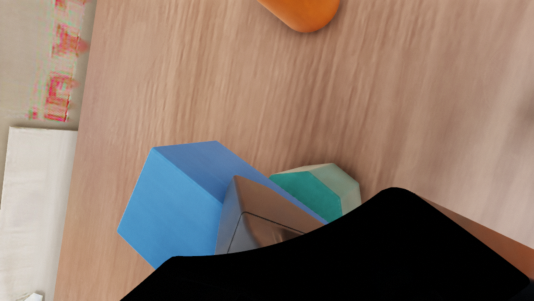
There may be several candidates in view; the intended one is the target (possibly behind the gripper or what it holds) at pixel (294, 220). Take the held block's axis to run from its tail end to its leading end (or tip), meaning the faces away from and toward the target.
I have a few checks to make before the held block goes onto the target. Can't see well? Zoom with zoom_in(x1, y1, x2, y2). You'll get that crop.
zoom_in(130, 1, 430, 301)
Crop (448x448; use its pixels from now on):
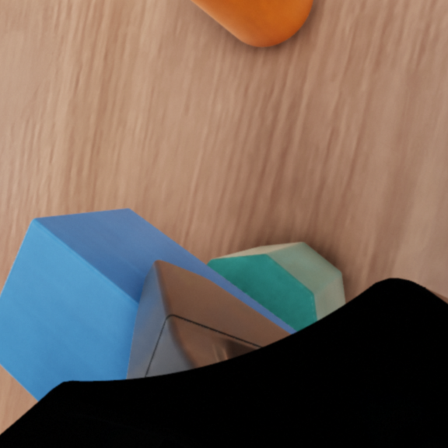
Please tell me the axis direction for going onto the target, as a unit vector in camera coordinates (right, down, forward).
[0.40, -0.04, 0.92]
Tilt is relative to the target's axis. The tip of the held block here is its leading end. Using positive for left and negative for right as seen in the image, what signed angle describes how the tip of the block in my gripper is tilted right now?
-3°
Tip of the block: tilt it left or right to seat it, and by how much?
Left by 3°
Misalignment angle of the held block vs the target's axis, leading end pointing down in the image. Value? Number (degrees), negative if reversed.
-3
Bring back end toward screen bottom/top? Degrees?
Toward screen top, 3°
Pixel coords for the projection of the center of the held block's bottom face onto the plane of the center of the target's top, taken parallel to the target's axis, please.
(239, 318)
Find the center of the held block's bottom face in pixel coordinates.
(204, 339)
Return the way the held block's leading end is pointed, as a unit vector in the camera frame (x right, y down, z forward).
[0.44, -0.09, 0.89]
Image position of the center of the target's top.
(245, 327)
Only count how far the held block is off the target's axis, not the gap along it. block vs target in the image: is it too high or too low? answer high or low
high
